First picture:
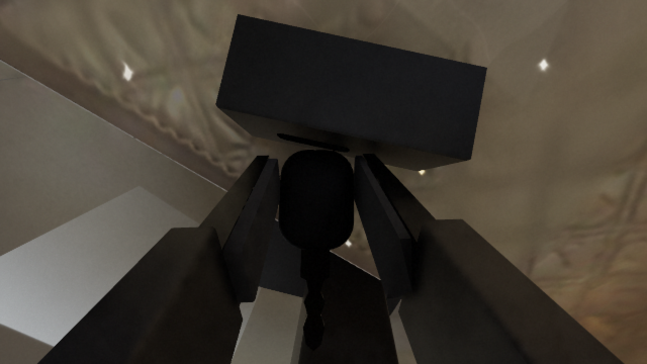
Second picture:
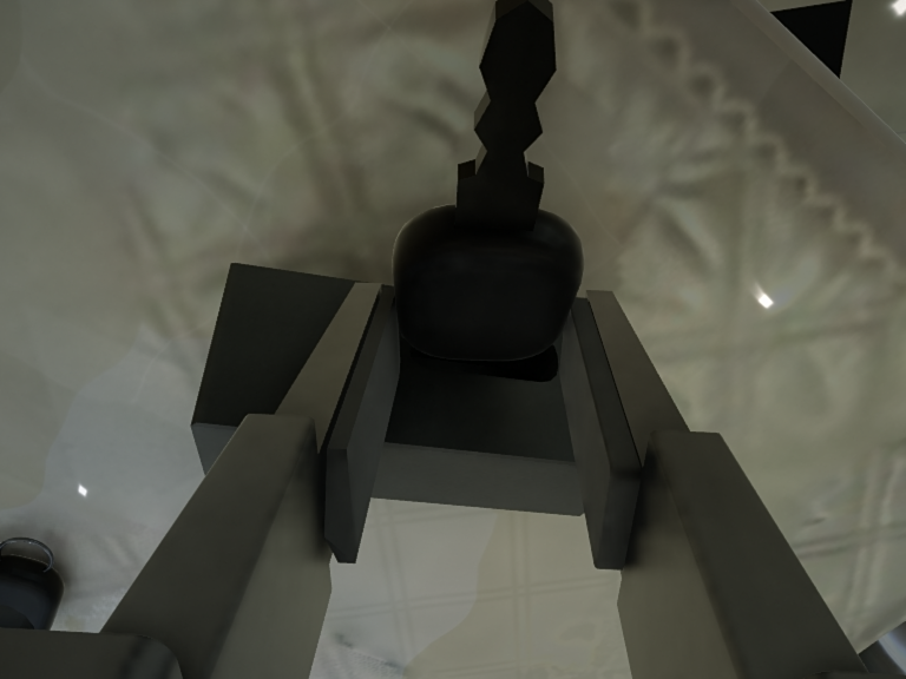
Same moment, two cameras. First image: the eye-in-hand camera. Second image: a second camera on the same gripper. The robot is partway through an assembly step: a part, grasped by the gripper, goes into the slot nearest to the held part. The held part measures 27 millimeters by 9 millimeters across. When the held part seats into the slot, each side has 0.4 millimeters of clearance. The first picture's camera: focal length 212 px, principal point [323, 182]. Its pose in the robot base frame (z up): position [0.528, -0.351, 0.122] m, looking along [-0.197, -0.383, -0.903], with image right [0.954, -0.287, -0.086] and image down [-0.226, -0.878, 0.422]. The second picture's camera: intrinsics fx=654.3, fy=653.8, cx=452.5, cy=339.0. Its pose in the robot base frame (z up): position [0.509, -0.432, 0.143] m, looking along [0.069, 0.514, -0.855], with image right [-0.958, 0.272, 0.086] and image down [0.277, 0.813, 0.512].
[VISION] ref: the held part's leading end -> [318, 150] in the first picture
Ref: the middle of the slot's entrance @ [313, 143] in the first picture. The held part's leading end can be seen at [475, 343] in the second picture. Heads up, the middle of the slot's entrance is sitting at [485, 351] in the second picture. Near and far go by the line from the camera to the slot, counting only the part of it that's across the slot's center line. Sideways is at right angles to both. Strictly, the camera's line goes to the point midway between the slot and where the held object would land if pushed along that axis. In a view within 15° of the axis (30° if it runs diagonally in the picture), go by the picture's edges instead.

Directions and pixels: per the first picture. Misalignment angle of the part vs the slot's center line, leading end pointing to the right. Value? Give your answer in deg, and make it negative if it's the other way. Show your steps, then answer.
Leading end at [318, 150]
50 mm back along its center line: [314, 291]
If it were straight, that would be at [289, 283]
The difference has a component of 24.9 px to the right
At about 2.81 px/mm, that's 24.9 / 2.81 = 8.9 mm
Its back end leans asin(8.9 / 50) = 10° that way, so its leading end points to the left
Final answer: -10
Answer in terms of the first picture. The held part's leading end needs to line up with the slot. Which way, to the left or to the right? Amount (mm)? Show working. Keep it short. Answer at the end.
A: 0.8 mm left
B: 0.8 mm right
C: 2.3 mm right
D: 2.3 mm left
Leading end at [318, 150], slot at [313, 143]
Gap along the axis ≈ 2.5 mm
Pushed straight in, it lands at [319, 144]
Its miss has a component of 6.2 px to the right
Scale that way ≈ 2.65 px/mm
Offset = 6.2 / 2.65 = 2.3 mm
Final answer: D
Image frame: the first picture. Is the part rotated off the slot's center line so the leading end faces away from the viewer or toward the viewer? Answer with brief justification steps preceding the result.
If it were straight, the part would be seen about 79° from end-on
It's seen about 74° from end-on
Its back end leans 79 - 74 = 5° toward the viewer, so its leading end points away from the viewer
Final answer: away
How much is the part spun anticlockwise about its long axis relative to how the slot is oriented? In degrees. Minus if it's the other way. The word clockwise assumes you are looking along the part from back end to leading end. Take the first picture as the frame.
1
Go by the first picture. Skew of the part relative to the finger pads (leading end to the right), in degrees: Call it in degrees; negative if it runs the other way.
3
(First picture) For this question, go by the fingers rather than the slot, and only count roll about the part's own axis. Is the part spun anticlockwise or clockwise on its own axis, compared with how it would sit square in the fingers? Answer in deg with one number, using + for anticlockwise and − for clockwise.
1
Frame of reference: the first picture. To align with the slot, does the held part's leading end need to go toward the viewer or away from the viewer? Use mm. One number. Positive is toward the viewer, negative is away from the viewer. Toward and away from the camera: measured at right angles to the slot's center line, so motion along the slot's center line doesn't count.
-0.3
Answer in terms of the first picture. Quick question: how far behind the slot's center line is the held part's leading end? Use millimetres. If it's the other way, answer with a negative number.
-0.3
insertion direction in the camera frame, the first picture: [0.21, -0.98, 0.05]
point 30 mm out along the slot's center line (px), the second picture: [540, 248]
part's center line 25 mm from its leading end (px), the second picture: [487, 267]
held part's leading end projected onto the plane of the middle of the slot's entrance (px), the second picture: [472, 350]
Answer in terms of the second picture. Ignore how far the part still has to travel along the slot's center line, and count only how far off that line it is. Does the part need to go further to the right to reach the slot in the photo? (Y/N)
Y
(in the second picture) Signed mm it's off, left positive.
2.1 mm
